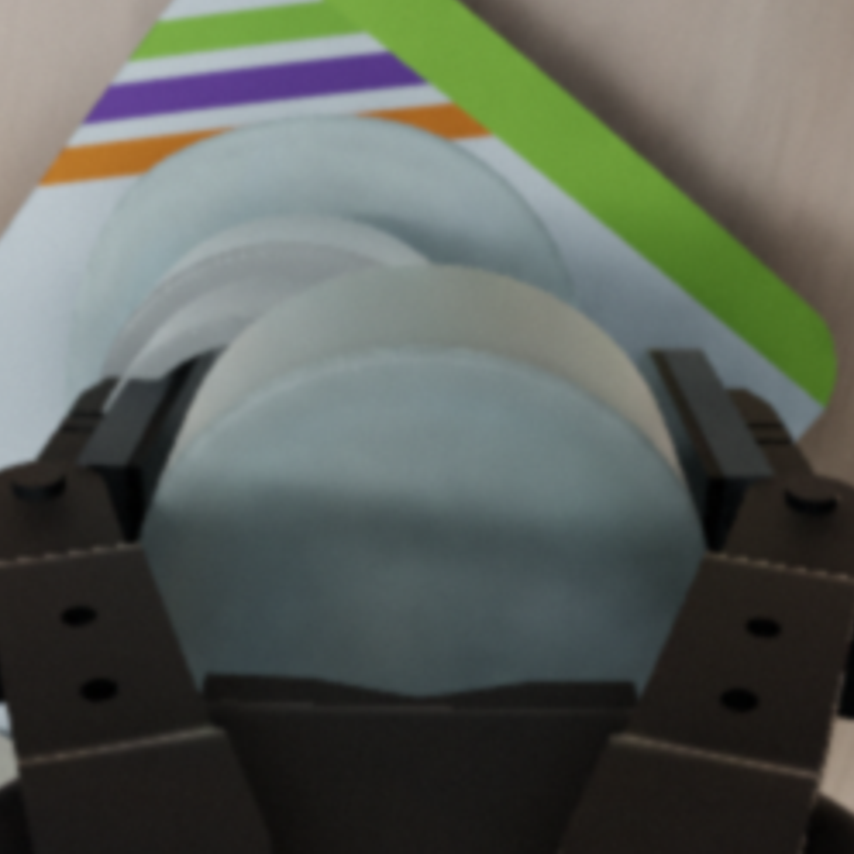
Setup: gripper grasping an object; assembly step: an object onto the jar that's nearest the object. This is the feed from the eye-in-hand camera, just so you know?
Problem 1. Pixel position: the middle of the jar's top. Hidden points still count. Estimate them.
[275, 504]
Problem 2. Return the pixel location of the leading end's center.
[424, 502]
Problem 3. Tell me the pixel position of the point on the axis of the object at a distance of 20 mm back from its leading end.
[422, 603]
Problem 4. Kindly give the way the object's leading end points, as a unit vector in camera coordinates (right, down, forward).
[-0.01, -0.32, 0.95]
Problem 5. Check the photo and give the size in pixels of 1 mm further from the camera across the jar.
8.2
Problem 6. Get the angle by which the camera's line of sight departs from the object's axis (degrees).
28.4 degrees
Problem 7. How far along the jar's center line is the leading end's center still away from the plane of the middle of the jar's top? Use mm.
5.3 mm
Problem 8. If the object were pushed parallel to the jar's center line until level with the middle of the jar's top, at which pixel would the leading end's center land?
[424, 483]
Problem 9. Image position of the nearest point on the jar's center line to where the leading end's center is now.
[270, 524]
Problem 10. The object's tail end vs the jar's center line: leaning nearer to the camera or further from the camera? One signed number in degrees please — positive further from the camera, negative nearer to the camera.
5.2
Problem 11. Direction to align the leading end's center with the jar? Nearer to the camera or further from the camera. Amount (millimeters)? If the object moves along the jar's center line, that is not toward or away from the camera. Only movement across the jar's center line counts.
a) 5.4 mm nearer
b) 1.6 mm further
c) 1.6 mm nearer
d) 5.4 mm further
d
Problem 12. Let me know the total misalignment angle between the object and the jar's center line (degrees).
5.3 degrees
